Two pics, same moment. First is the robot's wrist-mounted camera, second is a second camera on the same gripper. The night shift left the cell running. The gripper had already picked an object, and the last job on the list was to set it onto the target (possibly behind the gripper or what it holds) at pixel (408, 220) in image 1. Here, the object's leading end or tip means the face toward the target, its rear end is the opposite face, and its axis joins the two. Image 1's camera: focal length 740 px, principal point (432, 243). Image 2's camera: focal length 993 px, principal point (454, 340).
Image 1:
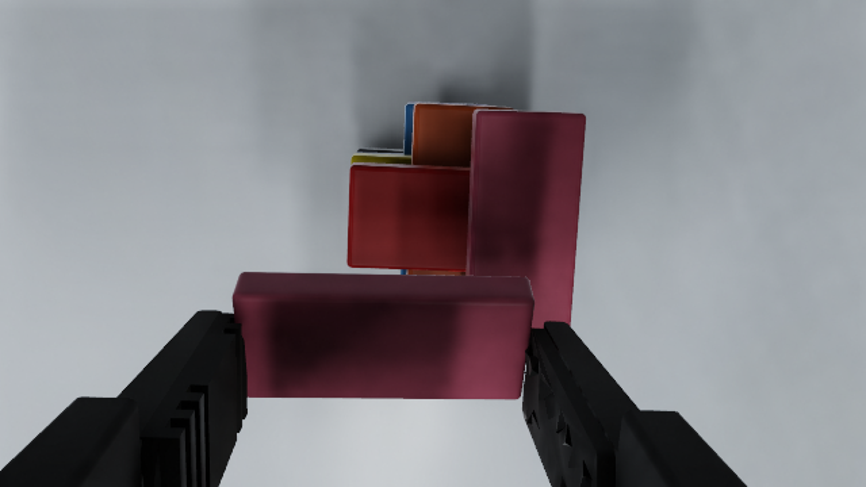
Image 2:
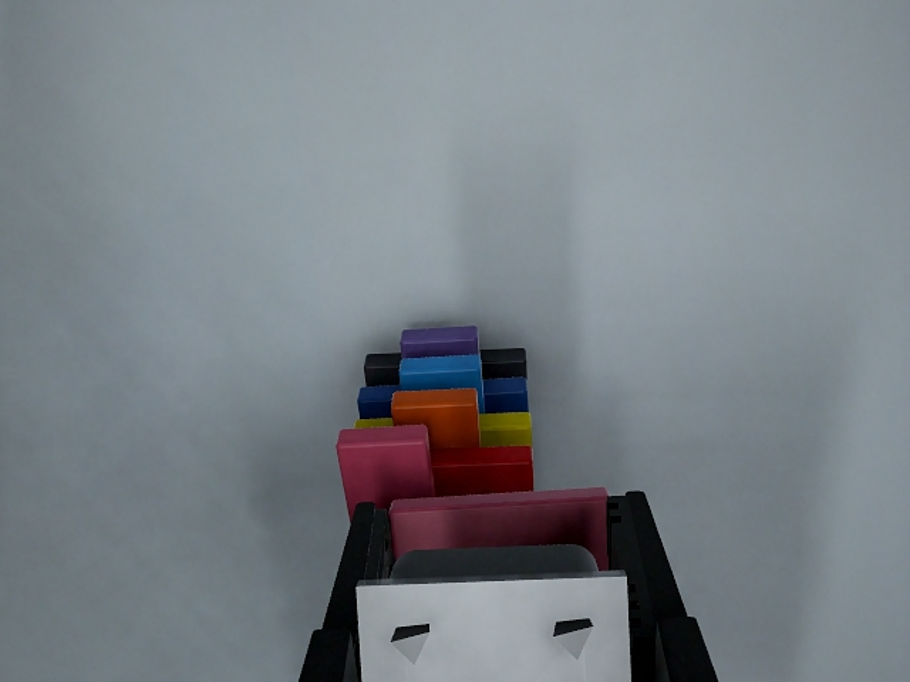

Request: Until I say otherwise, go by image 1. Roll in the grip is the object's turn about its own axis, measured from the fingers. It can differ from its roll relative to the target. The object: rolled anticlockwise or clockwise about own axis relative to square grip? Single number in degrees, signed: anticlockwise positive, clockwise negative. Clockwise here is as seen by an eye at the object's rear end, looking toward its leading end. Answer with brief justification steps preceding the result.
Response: Across its leading end, its midline runs from (244, 321) to (522, 325)
Square in the fingers, that would run from (244, 319) to (521, 328)
So it's rolled about 1° anticlockwise
So: +1

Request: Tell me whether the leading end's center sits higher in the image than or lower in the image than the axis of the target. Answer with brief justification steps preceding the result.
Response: Leading end at (385, 323), target at (408, 220)
Gap along the axis ≈ 26.8 mm
Pushed straight on, it lands at (384, 278)
Its miss has a component of 58.1 px toward the bottom of the picture
Scale that way ≈ 5.15 px/mm
Offset = 58.1 / 5.15 = 11.3 mm
So: lower

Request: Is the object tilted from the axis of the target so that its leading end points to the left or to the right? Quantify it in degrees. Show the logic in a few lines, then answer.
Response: Leading end at (385, 323)
10 mm back along its center line: (383, 367)
If it were straight, that would be at (385, 346)
The difference has a component of 1.8 px to the left
At about 7.01 px/mm, that's 1.8 / 7.01 = 0.3 mm
Its rear end leans asin(0.3 / 10) = 2° that way, so its leading end points to the right
So: right, 2°

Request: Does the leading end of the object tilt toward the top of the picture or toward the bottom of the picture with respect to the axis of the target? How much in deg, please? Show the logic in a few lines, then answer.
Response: Leading end at (385, 323)
10 mm back along its center line: (383, 367)
If it were straight, that would be at (385, 346)
The difference has a component of 21.9 px toward the bottom of the picture
At about 6.6 px/mm, that's 21.9 / 6.6 = 3.3 mm
Its rear end leans asin(3.3 / 10) = 19° that way, so its leading end points toward the top of the picture
So: up, 19°

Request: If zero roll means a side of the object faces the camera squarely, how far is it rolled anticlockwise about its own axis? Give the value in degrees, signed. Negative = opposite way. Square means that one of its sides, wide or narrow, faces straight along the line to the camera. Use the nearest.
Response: 0

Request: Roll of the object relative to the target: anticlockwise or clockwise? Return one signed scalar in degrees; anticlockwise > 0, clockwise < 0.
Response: +2

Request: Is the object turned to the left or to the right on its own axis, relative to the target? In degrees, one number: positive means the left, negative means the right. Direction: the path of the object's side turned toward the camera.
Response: +2
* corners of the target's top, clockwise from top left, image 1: (348, 164), (473, 170), (466, 273), (345, 269)
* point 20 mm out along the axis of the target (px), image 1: (413, 243)
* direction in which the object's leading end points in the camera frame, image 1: [-0.04, -0.53, 0.85]
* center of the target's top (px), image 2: (484, 497)
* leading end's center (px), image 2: (502, 538)
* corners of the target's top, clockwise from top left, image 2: (431, 464), (534, 460), (536, 528), (438, 531)
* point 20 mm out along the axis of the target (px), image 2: (484, 557)
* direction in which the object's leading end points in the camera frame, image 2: [0.04, -0.19, 0.98]
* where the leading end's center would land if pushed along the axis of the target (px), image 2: (500, 456)

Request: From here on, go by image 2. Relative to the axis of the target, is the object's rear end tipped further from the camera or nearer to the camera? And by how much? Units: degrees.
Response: nearer, 19°

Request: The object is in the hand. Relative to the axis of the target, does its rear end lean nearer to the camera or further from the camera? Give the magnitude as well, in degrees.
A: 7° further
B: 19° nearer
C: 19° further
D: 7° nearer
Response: B
